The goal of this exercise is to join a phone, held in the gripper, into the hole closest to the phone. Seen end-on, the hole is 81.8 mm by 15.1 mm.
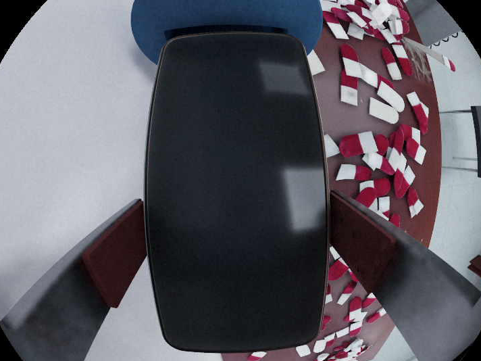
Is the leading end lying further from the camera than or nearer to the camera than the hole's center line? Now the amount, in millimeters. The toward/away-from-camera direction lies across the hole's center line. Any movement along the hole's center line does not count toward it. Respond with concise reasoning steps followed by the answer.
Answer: Leading end at (232, 37), hole at (225, 33)
Gap along the axis ≈ 15.7 mm
Pushed straight in, it lands at (233, 23)
Its miss has a component of 9.7 px nearer to the camera
Scale that way ≈ 1.11 px/mm
Offset = 9.7 / 1.11 = 8.7 mm
Answer: 8.7 mm nearer
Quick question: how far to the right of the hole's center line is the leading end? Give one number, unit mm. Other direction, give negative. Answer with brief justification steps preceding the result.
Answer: Leading end at (232, 37), hole at (225, 33)
Gap along the axis ≈ 15.7 mm
Pushed straight in, it lands at (233, 23)
Its miss has a component of 7.2 px to the right
Scale that way ≈ 1.56 px/mm
Offset = 7.2 / 1.56 = 4.6 mm
Answer: +4.6
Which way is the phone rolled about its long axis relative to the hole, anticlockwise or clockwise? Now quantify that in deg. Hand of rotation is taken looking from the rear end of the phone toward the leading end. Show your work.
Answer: Across its leading end, its midline runs from (174, 42) to (291, 40)
Matched to the hole, that would run from (174, 42) to (291, 41)
So it's rolled about 1° anticlockwise
Answer: 1 degree anticlockwise
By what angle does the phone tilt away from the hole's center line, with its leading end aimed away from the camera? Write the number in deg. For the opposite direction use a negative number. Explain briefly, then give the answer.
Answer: Leading end at (232, 37)
50 mm back along its center line: (234, 106)
If it were straight, that would be at (230, 105)
The difference has a component of 0.6 px further from the camera
At about 1.06 px/mm, that's 0.6 / 1.06 = 0.6 mm
Its rear end leans asin(0.6 / 50) = 1° that way, so its leading end points nearer to the camera
Answer: -1
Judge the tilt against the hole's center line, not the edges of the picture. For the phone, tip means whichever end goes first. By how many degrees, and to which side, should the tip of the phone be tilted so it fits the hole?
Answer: 2° to the right
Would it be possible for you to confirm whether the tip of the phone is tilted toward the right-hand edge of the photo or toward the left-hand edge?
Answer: It is tilted toward the left-hand edge.
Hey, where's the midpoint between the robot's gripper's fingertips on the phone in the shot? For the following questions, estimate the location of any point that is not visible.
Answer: (237, 219)
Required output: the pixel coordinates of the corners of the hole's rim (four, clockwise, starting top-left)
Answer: (163, 30), (289, 29), (284, 44), (168, 45)
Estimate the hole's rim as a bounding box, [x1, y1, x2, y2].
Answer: [163, 29, 289, 45]
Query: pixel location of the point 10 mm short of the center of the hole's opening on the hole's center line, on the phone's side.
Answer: (224, 41)
